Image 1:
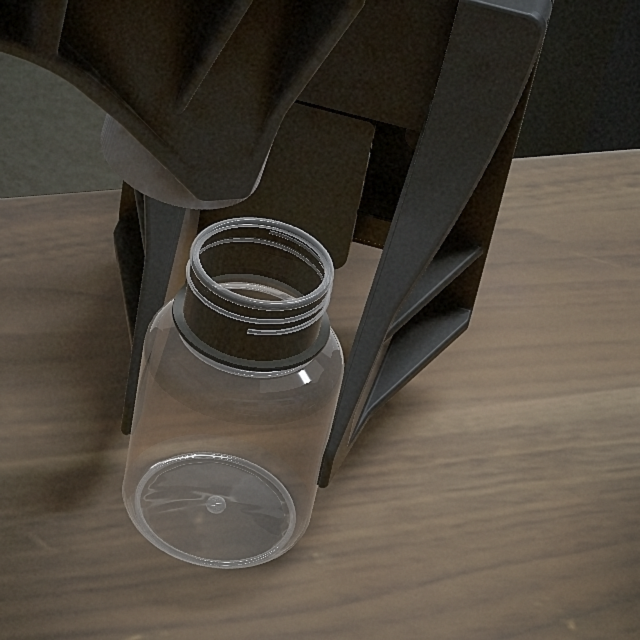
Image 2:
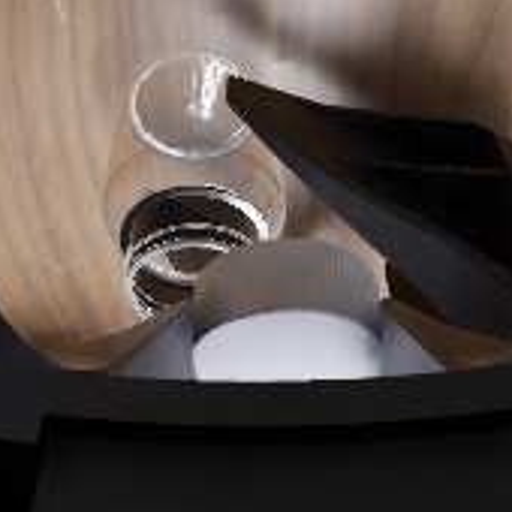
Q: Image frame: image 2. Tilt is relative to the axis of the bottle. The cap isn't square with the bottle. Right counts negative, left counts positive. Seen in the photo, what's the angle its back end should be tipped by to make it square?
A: -5°
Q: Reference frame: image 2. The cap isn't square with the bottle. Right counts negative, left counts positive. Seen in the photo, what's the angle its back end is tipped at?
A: 5°
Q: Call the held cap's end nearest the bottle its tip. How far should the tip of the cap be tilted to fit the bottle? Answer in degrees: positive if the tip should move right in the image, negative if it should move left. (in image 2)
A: -5°
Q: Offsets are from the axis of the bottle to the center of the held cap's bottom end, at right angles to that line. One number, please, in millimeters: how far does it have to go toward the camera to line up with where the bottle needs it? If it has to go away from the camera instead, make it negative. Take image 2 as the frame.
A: -15 mm
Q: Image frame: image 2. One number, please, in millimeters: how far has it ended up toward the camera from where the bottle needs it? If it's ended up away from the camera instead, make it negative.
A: +15 mm
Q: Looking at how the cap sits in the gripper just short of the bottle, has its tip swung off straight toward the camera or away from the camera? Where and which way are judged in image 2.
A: Its tip has swung 5° toward the camera.
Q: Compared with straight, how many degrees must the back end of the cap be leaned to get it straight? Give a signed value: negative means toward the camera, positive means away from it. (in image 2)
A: -5°
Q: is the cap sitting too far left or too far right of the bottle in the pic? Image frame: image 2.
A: too far right
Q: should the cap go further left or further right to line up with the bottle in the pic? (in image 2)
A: further left
